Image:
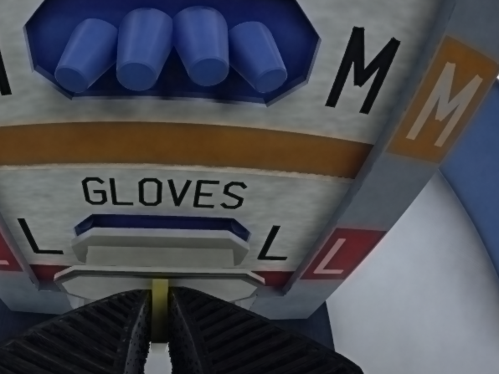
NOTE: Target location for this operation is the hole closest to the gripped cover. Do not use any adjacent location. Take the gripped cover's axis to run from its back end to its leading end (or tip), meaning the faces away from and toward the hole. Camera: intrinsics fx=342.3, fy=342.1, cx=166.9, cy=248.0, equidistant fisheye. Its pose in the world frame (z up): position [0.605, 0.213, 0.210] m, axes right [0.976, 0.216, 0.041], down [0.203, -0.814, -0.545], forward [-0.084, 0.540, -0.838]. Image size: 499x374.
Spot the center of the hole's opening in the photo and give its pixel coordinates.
(161, 239)

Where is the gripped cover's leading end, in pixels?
(160, 248)

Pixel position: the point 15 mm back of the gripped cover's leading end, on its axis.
(159, 298)

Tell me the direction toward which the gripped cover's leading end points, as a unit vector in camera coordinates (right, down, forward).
[0.01, -0.91, 0.42]

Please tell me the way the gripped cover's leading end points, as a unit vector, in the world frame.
[-0.21, 0.97, 0.15]

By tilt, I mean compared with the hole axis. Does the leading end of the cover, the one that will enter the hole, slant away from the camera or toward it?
toward

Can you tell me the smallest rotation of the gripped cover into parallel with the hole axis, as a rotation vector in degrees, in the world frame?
[-8, -2, 0]

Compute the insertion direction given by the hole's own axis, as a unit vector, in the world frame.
[-0.21, 0.98, 0.00]

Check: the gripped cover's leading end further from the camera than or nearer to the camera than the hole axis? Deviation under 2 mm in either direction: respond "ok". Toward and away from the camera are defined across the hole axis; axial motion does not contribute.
Nearer

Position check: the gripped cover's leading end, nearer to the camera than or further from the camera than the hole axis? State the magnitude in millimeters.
Nearer, 10 mm

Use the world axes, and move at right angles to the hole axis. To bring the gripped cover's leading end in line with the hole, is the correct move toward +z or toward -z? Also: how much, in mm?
-z, 10 mm

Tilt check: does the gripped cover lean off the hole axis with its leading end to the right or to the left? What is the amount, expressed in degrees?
Left, 0.2°
